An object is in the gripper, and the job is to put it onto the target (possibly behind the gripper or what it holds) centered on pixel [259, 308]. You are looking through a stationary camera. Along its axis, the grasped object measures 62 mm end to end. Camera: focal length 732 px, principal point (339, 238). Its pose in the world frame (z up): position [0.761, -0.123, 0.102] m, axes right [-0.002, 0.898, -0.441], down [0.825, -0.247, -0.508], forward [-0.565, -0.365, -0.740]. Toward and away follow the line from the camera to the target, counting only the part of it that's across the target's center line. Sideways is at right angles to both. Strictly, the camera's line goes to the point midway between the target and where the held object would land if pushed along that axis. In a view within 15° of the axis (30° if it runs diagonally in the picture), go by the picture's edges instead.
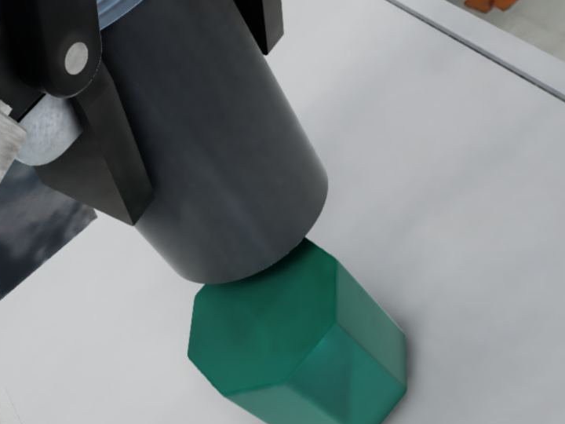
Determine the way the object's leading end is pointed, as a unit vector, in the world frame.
[0.14, -0.06, -0.99]
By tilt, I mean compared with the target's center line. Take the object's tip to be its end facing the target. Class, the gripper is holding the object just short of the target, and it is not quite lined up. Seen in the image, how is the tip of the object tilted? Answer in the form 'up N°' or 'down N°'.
down 7.8°
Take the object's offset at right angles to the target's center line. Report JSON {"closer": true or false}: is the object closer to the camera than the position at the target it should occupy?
{"closer": false}
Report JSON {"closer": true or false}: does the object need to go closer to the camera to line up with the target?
{"closer": true}
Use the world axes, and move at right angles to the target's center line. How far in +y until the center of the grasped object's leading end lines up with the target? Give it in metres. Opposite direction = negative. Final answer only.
+0.003
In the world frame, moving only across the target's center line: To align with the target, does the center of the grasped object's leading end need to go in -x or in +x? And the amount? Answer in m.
+x, 0.024 m
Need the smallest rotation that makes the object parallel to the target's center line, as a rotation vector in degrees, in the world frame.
[3, 8, 0]
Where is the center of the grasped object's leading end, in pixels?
(246, 213)
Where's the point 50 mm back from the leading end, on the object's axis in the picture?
(123, 40)
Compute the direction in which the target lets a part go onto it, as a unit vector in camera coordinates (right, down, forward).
[0.44, 0.51, 0.74]
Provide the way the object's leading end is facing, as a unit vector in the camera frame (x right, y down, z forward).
[0.38, 0.63, 0.68]
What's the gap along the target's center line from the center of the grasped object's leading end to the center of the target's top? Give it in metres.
0.004 m
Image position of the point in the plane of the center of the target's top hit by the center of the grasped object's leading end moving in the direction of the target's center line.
(255, 222)
